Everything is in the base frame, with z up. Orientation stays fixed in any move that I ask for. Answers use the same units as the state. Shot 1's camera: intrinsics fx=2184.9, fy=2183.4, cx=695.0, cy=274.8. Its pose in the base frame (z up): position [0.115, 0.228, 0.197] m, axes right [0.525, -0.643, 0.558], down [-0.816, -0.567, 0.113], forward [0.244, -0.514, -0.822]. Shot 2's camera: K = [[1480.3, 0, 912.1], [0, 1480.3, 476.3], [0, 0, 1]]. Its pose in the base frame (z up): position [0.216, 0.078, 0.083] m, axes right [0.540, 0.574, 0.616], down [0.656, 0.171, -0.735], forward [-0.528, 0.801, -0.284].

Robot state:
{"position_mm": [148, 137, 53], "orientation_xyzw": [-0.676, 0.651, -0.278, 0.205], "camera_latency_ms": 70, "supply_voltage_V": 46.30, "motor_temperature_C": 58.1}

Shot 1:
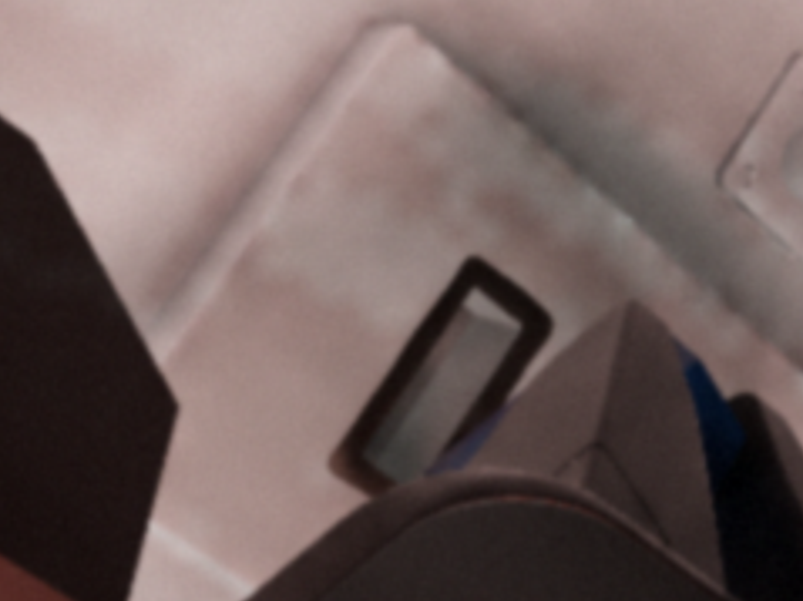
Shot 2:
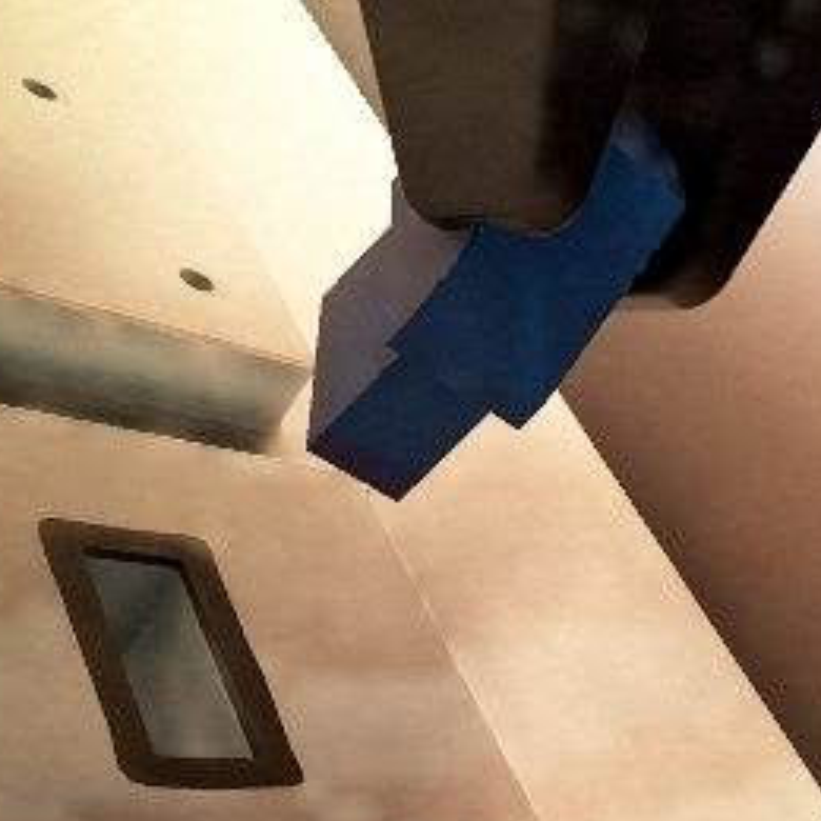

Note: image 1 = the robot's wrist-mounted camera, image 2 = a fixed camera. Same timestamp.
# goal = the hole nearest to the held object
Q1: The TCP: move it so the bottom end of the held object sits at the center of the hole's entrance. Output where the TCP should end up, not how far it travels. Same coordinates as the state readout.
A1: [151, 134, 31]
